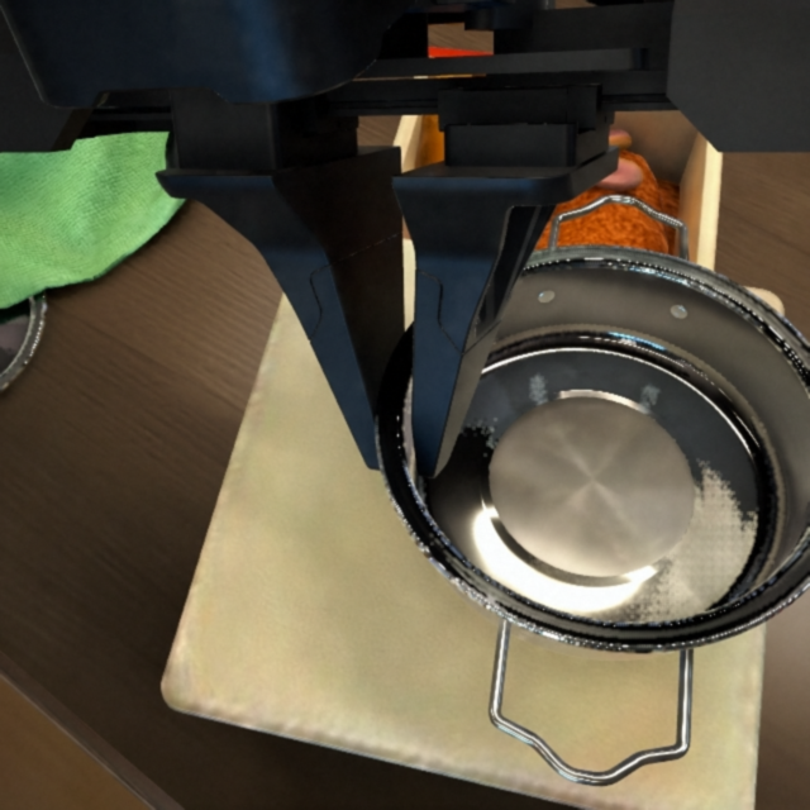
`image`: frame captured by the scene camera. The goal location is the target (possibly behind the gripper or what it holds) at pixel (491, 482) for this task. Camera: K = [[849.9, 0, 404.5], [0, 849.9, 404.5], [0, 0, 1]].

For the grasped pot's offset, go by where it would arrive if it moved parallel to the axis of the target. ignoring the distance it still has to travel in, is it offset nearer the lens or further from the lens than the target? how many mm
nearer the lens, 2 mm
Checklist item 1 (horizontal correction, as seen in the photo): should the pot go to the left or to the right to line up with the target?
Left
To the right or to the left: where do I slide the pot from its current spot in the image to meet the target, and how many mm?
To the left, 24 mm
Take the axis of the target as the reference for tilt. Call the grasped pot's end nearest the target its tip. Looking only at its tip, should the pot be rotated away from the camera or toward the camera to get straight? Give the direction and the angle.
Away from the camera, 10°
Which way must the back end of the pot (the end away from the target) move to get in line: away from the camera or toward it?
Toward it
